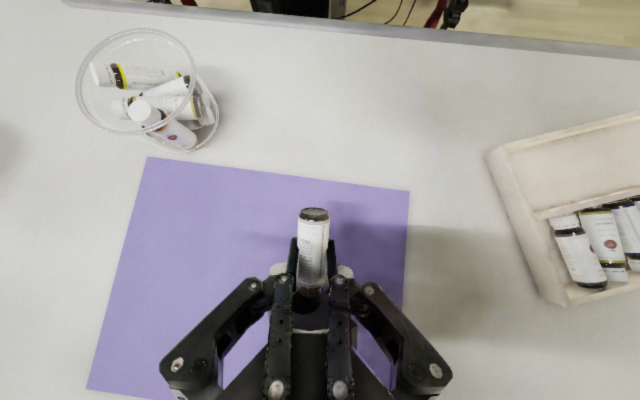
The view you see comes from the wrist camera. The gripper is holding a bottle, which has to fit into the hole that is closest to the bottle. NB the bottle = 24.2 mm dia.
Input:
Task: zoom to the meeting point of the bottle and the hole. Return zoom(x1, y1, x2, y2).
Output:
zoom(200, 190, 360, 350)
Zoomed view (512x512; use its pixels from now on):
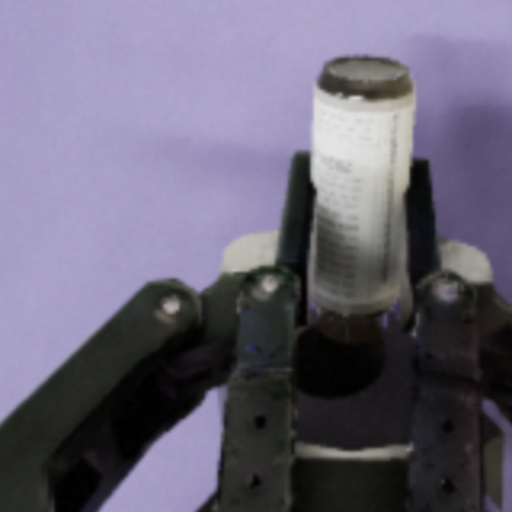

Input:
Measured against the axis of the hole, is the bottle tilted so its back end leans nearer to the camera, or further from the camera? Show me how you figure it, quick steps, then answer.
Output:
If it were straight, the bottle would be seen about 49° from end-on
It's seen about 52° from end-on
Its back end leans 52 - 49 = 3° further from the camera, so its leading end points nearer to the camera
Final answer: Further

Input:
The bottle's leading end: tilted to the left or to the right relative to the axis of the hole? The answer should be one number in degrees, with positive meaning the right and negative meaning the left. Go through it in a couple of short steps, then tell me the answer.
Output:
Leading end at [352, 320]
50 mm back along its center line: [361, 145]
If it were straight, that would be at [341, 150]
The difference has a component of 21.6 px to the right
At about 4.12 px/mm, that's 21.6 / 4.12 = 5.2 mm
Its back end leans asin(5.2 / 50) = 6° that way, so its leading end points to the left
Final answer: -6

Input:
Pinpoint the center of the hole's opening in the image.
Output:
[335, 356]

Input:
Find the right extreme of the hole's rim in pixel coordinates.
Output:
[387, 350]

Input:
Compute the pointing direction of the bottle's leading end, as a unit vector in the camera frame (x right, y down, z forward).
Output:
[-0.06, 0.97, 0.25]

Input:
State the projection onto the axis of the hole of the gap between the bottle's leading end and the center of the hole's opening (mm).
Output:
11.7 mm

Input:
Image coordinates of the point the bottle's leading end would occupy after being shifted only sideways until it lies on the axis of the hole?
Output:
[332, 320]

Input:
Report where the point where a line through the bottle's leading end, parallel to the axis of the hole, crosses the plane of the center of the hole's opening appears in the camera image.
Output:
[354, 355]

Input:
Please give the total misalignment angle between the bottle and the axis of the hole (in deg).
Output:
7 deg
